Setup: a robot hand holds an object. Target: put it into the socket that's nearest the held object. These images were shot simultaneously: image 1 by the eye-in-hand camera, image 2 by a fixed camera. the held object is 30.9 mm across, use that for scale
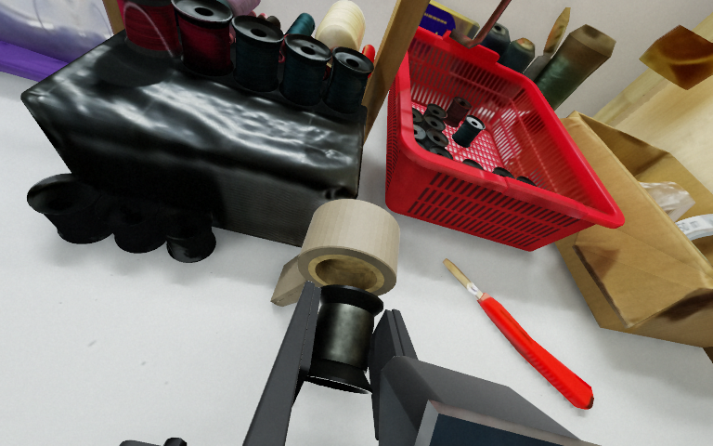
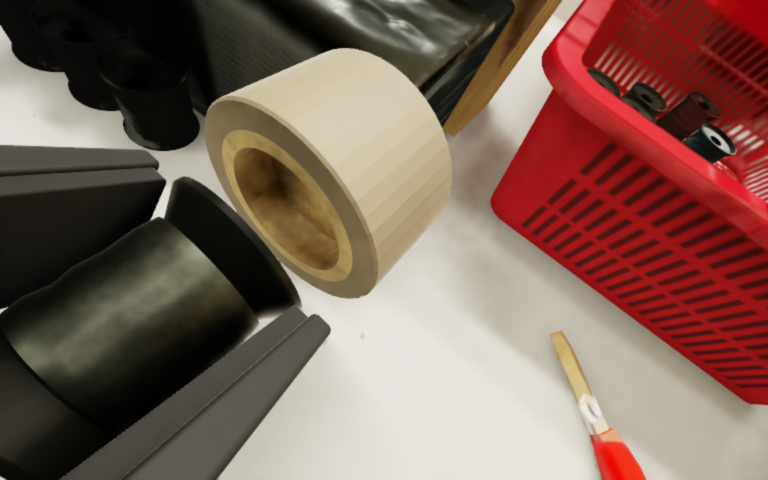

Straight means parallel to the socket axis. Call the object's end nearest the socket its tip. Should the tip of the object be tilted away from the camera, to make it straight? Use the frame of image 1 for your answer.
Yes

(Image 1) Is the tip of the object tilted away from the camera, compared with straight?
No

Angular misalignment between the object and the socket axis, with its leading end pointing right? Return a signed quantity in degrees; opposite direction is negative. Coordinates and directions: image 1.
1

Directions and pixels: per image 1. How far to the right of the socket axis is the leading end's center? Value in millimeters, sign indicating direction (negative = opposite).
4.3

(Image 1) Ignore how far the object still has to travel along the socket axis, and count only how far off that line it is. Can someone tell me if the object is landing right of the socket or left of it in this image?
It's landing right of it.

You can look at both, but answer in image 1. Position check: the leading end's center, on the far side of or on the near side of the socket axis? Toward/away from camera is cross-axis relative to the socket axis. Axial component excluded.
Near side
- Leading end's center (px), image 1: [350, 299]
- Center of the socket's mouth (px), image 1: [345, 275]
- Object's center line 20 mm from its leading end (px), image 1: [340, 346]
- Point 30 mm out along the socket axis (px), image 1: [332, 337]
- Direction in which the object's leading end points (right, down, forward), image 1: [0.19, -0.79, 0.59]
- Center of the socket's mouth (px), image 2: [284, 214]
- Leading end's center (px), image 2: [240, 250]
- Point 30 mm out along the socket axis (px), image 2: [153, 311]
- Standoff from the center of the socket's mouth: 14.1 mm
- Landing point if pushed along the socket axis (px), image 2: [297, 208]
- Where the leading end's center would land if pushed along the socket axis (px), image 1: [355, 272]
